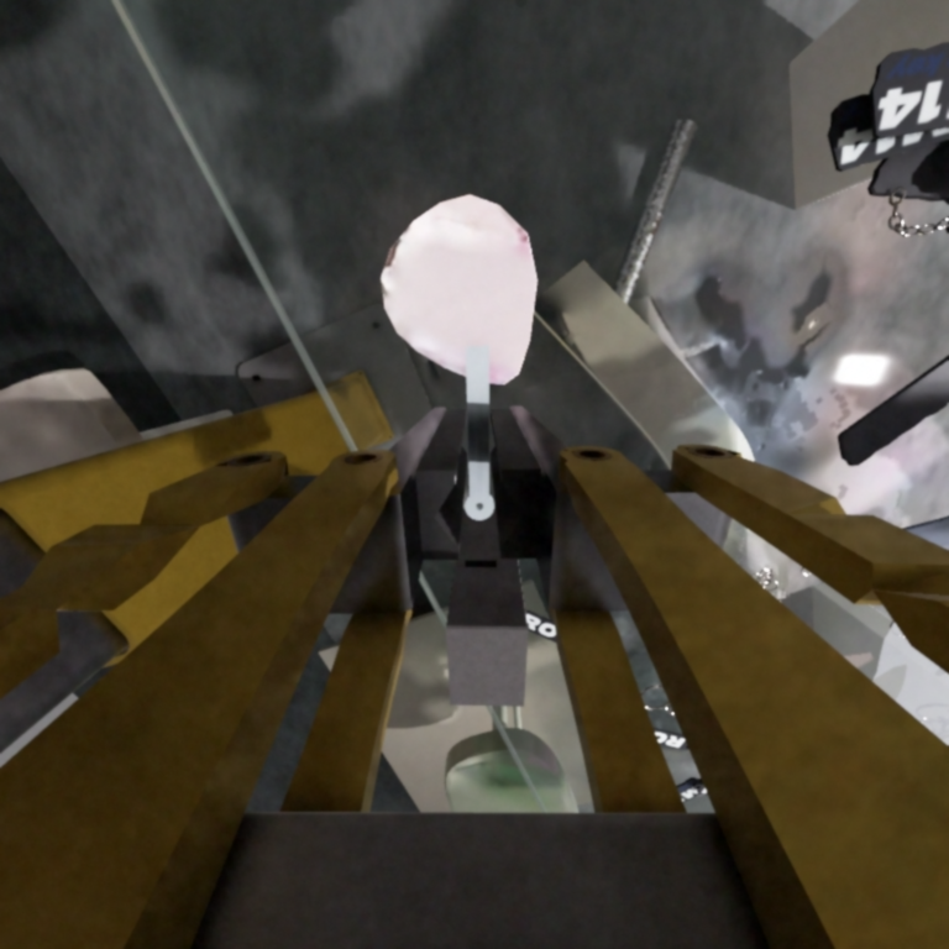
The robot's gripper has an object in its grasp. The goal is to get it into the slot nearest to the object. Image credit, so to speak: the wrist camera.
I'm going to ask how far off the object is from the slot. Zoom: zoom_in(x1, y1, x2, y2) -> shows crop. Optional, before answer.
zoom_in(350, 400, 580, 630)
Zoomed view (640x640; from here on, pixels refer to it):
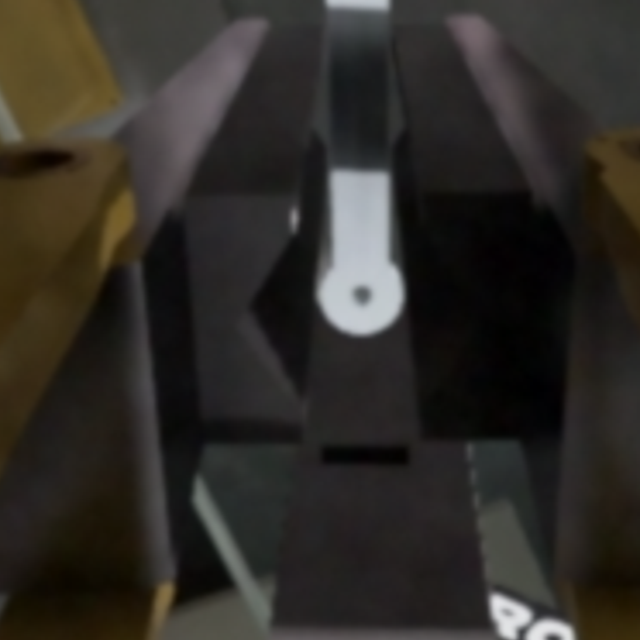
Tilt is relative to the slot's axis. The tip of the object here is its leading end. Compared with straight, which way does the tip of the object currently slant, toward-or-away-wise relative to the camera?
Toward the camera
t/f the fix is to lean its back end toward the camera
true
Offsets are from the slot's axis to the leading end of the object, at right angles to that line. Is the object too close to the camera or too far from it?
Too close
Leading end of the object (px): (361, 330)
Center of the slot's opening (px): (364, 455)
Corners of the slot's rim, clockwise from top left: (321, 445), (408, 445), (409, 465), (319, 464)
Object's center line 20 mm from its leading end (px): (360, 196)
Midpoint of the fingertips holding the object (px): (358, 100)
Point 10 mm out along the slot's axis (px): (364, 402)
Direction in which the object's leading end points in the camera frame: [0.02, 0.97, 0.24]
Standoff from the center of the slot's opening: 26.2 mm
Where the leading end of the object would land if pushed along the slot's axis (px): (363, 479)
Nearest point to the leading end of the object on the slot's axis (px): (363, 310)
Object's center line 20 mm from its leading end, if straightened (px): (360, 202)
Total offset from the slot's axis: 6.3 mm
